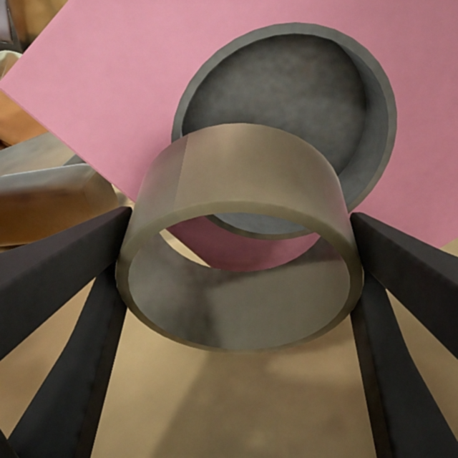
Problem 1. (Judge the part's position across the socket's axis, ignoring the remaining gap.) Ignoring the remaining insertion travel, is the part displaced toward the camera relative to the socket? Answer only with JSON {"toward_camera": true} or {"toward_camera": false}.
{"toward_camera": false}
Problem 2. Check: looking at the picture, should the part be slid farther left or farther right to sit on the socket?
Farther right
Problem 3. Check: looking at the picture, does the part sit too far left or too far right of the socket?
Too far left
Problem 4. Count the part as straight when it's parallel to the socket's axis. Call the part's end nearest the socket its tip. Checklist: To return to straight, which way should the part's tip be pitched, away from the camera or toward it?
The tip should be pitched 8° away from the camera.
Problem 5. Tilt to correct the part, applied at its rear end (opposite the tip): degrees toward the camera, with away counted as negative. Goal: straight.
8°
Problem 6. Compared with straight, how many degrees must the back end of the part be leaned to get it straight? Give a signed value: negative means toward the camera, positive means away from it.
-8°
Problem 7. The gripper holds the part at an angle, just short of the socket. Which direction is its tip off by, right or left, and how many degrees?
Right, 9 degrees
